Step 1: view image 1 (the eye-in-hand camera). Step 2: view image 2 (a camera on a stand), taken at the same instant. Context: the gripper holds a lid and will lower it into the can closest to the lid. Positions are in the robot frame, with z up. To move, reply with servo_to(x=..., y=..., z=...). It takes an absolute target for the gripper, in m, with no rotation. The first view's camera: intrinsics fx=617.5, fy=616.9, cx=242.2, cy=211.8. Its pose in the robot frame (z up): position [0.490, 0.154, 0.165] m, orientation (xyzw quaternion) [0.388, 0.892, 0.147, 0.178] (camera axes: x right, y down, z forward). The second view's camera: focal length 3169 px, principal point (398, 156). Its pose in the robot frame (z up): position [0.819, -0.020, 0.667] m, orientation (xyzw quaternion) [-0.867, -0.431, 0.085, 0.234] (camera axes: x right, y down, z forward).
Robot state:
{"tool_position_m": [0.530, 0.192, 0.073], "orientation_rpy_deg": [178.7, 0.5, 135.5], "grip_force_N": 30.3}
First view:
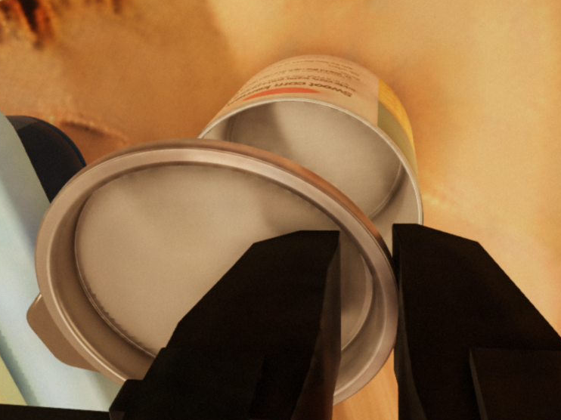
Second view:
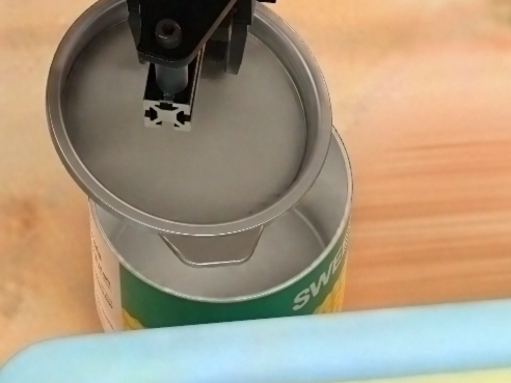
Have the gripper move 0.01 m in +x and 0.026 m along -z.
servo_to(x=0.540, y=0.192, z=0.047)
